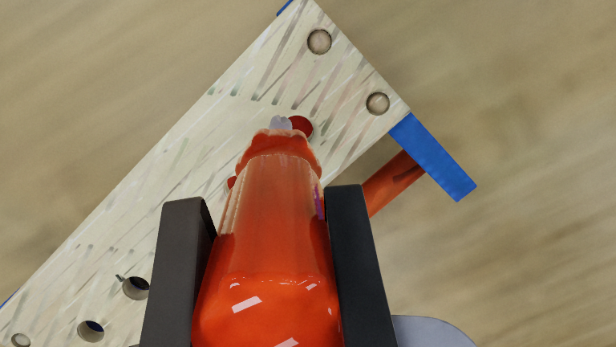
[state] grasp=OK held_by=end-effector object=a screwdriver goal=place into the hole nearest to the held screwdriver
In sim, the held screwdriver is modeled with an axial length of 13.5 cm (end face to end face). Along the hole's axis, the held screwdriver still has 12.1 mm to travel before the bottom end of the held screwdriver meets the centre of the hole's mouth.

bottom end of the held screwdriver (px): [279, 120]
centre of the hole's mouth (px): [297, 131]
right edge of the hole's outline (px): [313, 131]
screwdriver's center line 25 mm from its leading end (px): [279, 136]
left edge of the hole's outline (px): [280, 131]
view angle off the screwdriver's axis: 14°
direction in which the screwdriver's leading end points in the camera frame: [-0.06, -0.36, 0.93]
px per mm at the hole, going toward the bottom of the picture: 2.1
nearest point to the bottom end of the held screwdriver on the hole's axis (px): [296, 138]
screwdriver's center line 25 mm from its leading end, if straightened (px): [275, 135]
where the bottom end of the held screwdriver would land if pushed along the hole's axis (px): [281, 114]
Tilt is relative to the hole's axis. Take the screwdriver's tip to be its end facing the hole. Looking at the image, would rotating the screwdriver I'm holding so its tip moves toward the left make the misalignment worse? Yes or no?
Yes
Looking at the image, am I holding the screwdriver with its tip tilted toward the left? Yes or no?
Yes
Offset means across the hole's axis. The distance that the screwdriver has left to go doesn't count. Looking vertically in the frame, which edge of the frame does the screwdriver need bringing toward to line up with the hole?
The bottom edge
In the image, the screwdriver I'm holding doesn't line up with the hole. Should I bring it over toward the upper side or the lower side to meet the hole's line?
lower
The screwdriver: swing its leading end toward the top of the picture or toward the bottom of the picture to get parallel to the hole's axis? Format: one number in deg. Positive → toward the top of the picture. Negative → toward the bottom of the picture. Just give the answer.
-1
